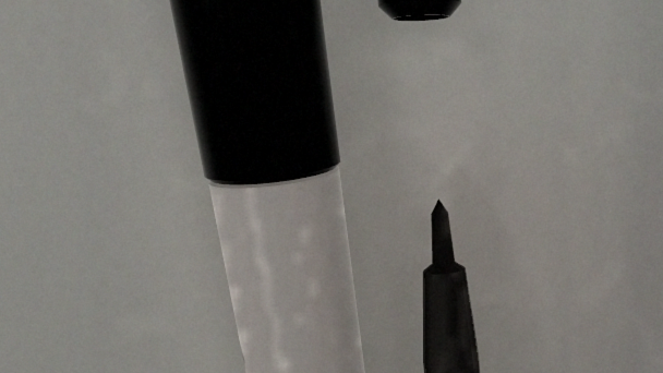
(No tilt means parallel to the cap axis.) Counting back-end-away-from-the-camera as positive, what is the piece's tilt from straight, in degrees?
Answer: -10 degrees
